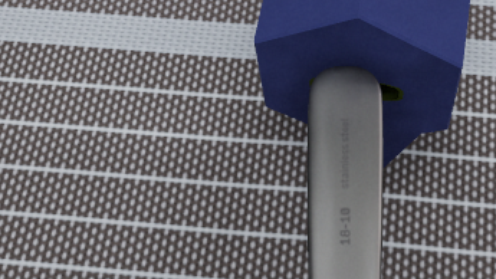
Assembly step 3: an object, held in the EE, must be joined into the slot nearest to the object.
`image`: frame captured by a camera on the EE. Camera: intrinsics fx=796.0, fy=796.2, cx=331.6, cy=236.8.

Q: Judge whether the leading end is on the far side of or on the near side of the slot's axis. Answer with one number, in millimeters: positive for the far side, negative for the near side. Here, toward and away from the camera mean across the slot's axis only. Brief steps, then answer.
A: Leading end at [345, 67], slot at [356, 89]
Gap along the axis ≈ 0.2 mm
Pushed straight in, it lands at [345, 66]
Its miss has a component of 20.6 px to the near side
Scale that way ≈ 2.98 px/mm
Offset = 20.6 / 2.98 = 6.9 mm
Answer: -6.9

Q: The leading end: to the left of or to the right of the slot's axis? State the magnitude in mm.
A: left, 2.7 mm

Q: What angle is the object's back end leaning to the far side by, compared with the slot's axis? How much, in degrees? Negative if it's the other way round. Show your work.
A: Leading end at [345, 67]
30 mm back along its center line: [344, 212]
If it were straight, that would be at [319, 214]
The difference has a component of 4.9 px to the near side
At about 2.38 px/mm, that's 4.9 / 2.38 = 2.1 mm
Its back end leans asin(2.1 / 30) = 4° that way, so its leading end points to the far side
Answer: -4
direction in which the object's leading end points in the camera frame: [0.01, -0.90, 0.43]
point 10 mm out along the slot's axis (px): [348, 134]
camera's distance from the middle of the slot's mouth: 15.6 cm
